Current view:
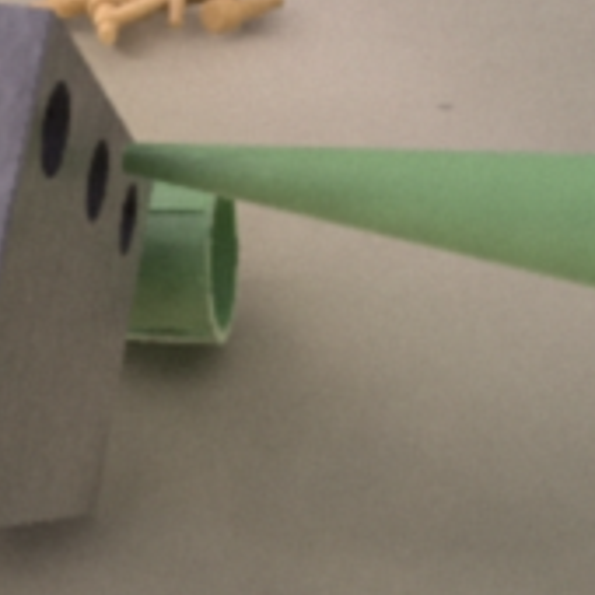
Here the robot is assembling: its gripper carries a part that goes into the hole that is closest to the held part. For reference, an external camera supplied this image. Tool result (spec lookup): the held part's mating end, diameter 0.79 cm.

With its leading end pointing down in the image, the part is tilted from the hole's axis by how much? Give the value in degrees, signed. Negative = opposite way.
0
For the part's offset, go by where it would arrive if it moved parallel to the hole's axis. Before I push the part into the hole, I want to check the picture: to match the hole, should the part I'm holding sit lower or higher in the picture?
lower
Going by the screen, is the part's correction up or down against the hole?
The correction is down on the screen.
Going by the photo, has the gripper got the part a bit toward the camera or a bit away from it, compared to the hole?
A bit away from the camera, 3 mm.
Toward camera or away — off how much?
3 mm away from the camera.
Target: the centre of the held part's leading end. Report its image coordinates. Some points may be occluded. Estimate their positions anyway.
(118, 156)
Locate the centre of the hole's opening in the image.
(97, 180)
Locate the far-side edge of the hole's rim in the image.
(107, 181)
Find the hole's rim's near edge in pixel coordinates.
(87, 179)
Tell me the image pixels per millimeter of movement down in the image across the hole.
8.1
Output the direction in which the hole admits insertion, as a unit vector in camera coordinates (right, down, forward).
[-0.97, -0.12, 0.22]
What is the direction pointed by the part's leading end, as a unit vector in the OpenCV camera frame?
[-0.97, -0.12, 0.22]
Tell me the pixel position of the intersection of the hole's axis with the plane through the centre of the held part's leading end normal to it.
(109, 182)
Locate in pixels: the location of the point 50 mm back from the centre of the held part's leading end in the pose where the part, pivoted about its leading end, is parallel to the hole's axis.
(532, 212)
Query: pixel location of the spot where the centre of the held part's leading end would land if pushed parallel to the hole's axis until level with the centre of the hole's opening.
(107, 154)
